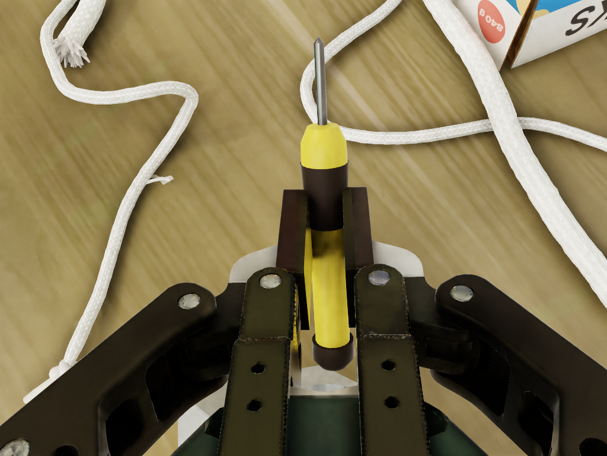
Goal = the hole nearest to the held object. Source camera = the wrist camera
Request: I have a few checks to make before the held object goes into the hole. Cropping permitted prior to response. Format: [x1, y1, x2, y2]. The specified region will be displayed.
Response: [200, 180, 460, 440]
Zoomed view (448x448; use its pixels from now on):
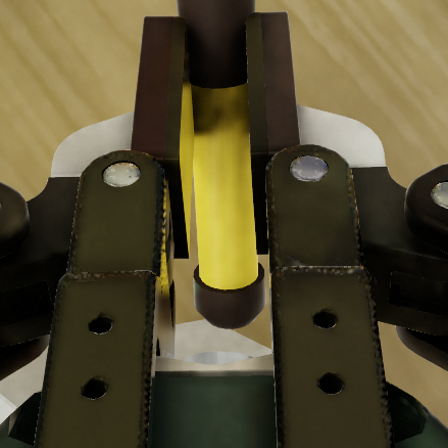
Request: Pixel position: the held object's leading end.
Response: (230, 314)
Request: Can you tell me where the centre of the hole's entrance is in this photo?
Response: (221, 364)
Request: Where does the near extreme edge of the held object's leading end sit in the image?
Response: (231, 332)
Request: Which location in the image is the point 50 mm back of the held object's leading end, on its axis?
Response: (219, 72)
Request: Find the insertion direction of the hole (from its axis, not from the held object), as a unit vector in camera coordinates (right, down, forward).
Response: [-0.01, 0.99, 0.10]
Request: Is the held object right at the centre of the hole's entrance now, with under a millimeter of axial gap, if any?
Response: no
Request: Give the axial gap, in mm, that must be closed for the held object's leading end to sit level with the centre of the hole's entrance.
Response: 9 mm
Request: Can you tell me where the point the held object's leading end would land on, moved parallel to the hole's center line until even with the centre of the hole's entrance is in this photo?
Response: (230, 361)
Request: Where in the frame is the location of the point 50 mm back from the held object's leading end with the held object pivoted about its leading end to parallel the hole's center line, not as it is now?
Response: (235, 54)
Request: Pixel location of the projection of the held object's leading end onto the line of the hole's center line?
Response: (222, 317)
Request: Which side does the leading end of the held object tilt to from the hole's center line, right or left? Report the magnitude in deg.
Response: right, 3 deg
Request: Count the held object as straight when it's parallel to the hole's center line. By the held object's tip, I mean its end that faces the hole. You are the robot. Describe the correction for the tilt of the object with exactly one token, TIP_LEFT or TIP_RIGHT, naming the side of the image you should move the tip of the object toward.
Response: TIP_LEFT
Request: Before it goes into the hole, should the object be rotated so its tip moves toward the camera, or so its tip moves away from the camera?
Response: It should be rotated so its tip moves toward the camera.
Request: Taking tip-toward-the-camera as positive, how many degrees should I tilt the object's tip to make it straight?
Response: 17 degrees
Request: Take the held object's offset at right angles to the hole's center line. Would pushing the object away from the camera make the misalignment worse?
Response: Yes
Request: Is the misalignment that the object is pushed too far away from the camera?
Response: Yes
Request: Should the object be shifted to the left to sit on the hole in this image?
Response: Yes
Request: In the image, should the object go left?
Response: Yes
